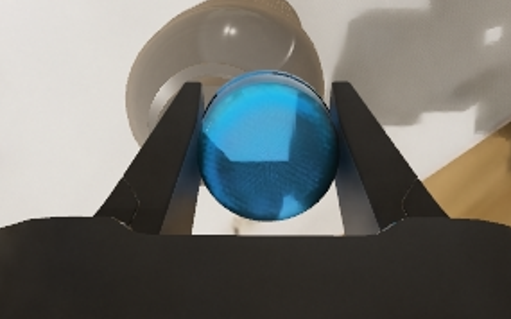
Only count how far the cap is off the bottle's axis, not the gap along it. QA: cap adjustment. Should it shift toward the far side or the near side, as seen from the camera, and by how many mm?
Far side, 3 mm

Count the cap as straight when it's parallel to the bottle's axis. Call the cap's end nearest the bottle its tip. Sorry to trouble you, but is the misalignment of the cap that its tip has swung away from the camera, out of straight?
Yes

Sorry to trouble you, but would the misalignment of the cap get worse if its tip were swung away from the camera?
Yes

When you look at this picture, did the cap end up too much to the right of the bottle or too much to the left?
right

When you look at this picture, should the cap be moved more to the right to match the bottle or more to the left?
left

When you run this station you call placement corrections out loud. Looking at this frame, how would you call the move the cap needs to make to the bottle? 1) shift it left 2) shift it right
1
